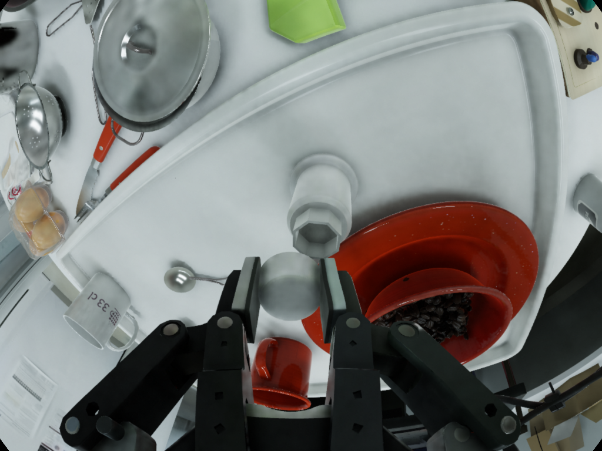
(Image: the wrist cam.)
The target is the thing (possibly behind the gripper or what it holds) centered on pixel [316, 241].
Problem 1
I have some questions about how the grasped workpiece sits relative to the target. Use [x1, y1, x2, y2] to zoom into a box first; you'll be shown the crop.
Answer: [240, 180, 390, 330]
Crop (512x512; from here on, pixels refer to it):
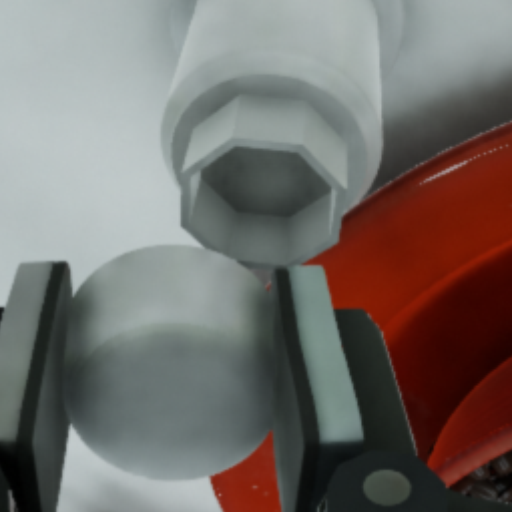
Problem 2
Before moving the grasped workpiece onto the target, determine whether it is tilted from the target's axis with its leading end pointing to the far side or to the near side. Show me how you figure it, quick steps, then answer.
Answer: If it were straight, the grasped workpiece would be seen about 48° from end-on
It's seen about 34° from end-on
Its back end leans 48 - 34 = 14° to the near side, so its leading end points to the far side
Answer: far side
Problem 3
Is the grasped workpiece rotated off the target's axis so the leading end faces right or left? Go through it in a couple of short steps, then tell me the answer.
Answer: Leading end at (172, 341)
10 mm back along its center line: (172, 381)
If it were straight, that would be at (161, 392)
The difference has a component of 9.4 px right
At about 7.27 px/mm, that's 9.4 / 7.27 = 1.3 mm
Its back end leans asin(1.3 / 10) = 7° that way, so its leading end points left
Answer: left
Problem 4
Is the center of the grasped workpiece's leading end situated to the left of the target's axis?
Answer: yes
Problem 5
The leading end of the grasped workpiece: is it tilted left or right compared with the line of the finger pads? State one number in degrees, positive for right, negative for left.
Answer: 0
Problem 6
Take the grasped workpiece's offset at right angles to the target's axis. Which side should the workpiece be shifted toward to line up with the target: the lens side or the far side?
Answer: the lens side
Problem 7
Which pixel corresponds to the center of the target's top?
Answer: (261, 208)
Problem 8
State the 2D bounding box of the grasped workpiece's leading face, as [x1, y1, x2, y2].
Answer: [63, 244, 281, 425]
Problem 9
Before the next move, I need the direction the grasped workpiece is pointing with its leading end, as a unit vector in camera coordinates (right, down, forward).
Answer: [-0.03, -0.36, 0.93]
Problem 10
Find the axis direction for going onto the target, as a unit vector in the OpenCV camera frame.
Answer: [0.13, -0.56, 0.82]
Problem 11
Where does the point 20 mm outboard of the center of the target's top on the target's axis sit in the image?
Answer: (248, 300)
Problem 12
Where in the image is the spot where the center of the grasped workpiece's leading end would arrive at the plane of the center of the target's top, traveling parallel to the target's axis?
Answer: (189, 265)
